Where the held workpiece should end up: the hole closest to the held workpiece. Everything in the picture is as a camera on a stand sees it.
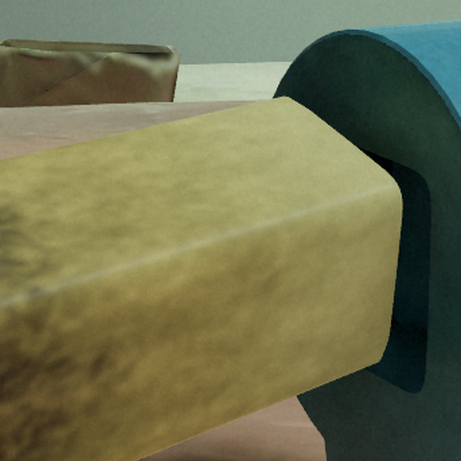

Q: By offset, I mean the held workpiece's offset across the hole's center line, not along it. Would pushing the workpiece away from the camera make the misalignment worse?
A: No
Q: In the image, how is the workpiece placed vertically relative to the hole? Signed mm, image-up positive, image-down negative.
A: +6.8 mm
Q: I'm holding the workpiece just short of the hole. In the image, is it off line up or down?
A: up
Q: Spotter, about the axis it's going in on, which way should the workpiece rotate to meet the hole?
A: Counterclockwise
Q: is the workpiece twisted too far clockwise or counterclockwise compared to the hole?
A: clockwise
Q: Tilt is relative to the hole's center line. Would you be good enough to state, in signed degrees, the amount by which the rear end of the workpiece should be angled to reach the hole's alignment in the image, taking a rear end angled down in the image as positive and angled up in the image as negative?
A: -7°
